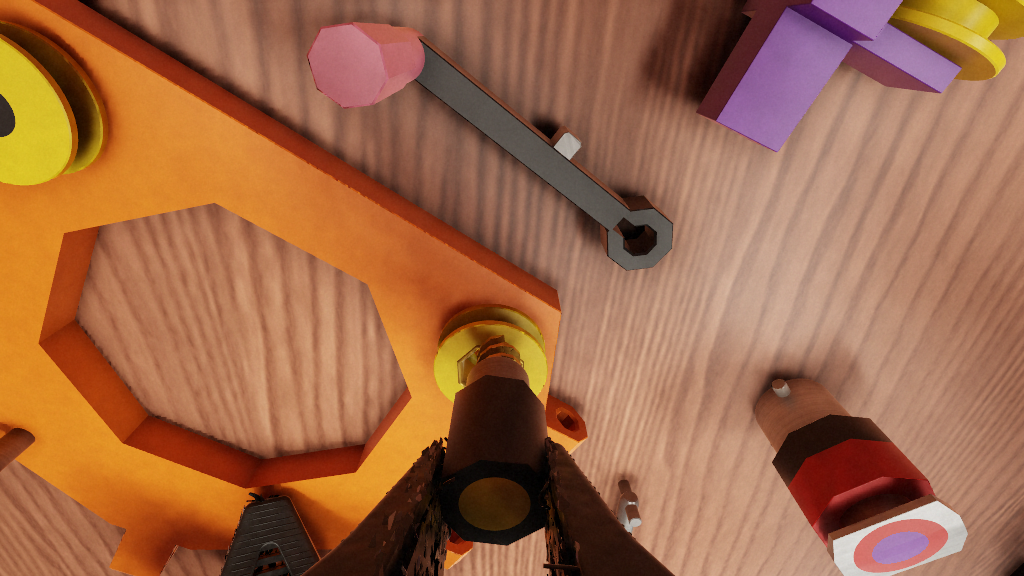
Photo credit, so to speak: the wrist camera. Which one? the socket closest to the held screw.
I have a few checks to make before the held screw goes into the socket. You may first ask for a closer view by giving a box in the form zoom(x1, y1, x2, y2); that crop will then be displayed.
zoom(380, 300, 610, 530)
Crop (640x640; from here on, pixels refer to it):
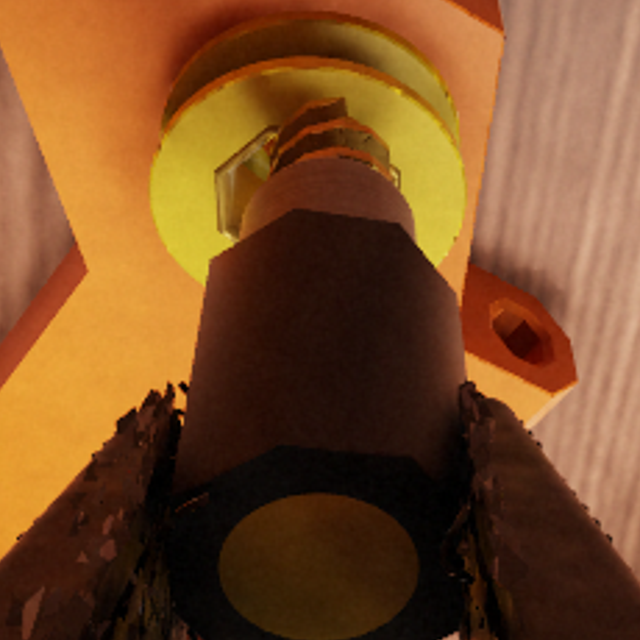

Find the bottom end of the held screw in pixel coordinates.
(331, 144)

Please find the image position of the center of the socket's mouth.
(307, 203)

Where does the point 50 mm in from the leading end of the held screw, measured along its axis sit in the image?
(320, 527)

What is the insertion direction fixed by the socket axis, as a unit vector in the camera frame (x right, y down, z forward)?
[-0.01, -0.48, 0.88]

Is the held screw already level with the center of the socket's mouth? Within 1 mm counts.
yes

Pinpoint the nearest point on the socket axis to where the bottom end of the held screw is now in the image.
(307, 208)

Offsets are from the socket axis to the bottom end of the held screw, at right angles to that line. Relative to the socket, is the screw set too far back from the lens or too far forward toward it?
Too far forward toward the lens, 8 mm.

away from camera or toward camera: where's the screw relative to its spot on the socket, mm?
toward camera, 8 mm

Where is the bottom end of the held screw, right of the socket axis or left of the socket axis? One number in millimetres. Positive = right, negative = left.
2

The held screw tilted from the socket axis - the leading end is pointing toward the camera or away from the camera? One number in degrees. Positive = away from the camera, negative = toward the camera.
5.9

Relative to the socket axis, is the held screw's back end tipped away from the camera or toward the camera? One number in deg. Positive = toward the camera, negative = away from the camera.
5.9

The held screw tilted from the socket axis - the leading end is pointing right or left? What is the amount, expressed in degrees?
right, 0.5 degrees

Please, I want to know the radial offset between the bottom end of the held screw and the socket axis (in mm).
9 mm
